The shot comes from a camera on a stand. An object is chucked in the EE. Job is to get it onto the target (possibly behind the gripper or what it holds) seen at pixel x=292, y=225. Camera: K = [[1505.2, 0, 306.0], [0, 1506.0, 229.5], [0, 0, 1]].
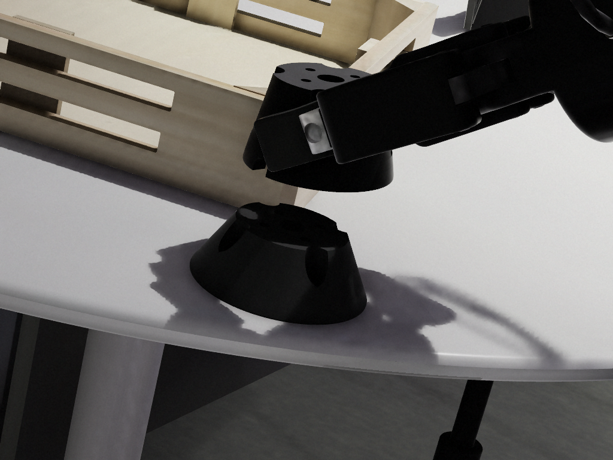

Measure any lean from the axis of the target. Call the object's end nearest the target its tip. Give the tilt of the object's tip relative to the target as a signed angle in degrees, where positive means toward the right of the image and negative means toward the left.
+5°
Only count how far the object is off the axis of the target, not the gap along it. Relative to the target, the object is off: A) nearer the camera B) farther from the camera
B
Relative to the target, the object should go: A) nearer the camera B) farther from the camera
A
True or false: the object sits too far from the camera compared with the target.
True
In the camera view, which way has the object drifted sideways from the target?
To the right
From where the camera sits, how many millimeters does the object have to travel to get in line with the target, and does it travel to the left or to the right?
4 mm, to the left
